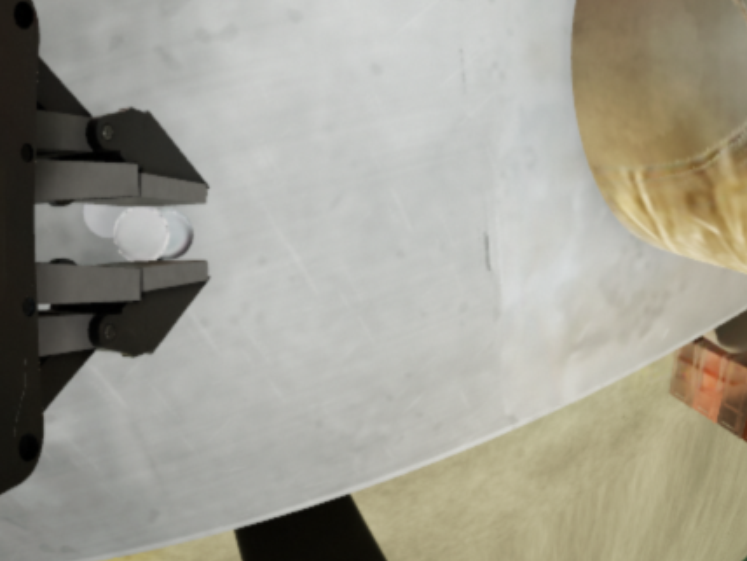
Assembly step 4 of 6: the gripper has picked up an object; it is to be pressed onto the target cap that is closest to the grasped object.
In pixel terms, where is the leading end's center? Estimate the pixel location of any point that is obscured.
(142, 234)

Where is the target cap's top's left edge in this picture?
(142, 238)

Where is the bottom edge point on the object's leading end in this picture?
(146, 262)

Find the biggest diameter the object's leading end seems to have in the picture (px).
59 px

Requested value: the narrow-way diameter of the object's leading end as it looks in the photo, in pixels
56 px

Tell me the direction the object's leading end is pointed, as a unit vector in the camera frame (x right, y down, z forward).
[-0.47, -0.06, 0.88]

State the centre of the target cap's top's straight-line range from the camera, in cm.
20.1 cm

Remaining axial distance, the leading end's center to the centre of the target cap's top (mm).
Unclear from nearly end-on: probably 13 to 34 mm. A side view would settle it.

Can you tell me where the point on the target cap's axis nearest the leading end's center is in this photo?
(167, 249)

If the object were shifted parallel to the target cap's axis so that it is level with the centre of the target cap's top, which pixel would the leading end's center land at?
(144, 221)

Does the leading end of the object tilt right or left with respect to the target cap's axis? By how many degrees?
Unclear from this view: probably between 14 degrees left and 18 degrees right. I'd look again from closer, or from another side.

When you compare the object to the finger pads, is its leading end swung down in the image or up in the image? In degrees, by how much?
Unclear from this view: somewhere between 10 degrees up and 38 degrees down. A closer look or another angle would help.

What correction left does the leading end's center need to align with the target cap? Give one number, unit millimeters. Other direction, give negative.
-8

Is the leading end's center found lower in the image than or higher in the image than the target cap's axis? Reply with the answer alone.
Higher

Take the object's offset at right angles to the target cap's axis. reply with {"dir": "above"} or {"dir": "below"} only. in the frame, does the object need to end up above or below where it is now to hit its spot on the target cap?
{"dir": "below"}

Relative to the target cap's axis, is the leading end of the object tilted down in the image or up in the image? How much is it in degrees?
Unclear from this view: somewhere between 9 degrees down and 40 degrees down. A closer look or another angle would help.
